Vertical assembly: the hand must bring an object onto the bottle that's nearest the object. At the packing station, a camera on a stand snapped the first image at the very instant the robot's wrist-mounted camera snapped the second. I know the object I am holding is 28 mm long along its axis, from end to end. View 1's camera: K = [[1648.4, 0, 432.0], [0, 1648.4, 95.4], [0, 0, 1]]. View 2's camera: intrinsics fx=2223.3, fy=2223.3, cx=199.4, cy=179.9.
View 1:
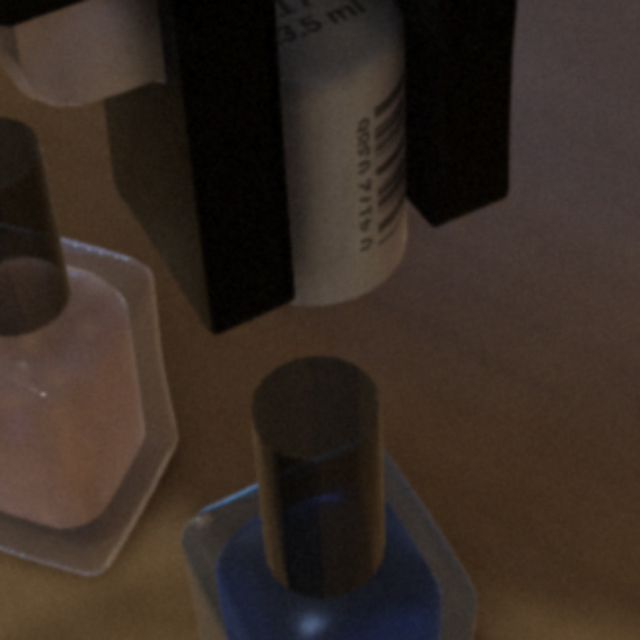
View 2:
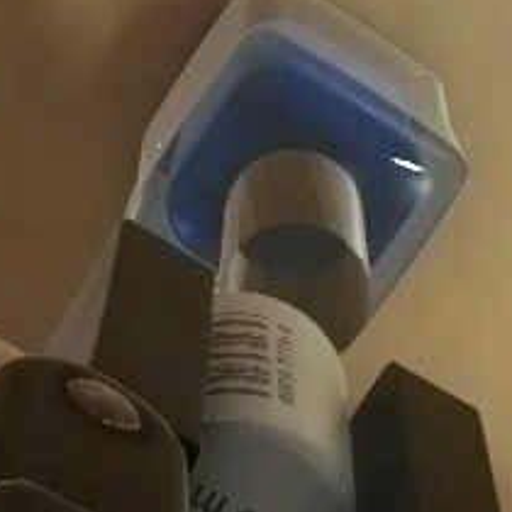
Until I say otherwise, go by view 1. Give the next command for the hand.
Move the object 0.9 mm to the left and 4.9 mm nearer to the camera. Then push it straight on.
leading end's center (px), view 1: [315, 236]
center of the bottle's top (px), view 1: [315, 406]
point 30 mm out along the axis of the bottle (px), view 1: [302, 197]
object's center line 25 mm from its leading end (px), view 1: [305, 37]
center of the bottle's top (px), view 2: [294, 295]
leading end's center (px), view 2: [235, 396]
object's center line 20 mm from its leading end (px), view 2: [232, 495]
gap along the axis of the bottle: 19.6 mm
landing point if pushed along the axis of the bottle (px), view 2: [240, 315]
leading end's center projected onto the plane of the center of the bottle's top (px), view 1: [323, 367]
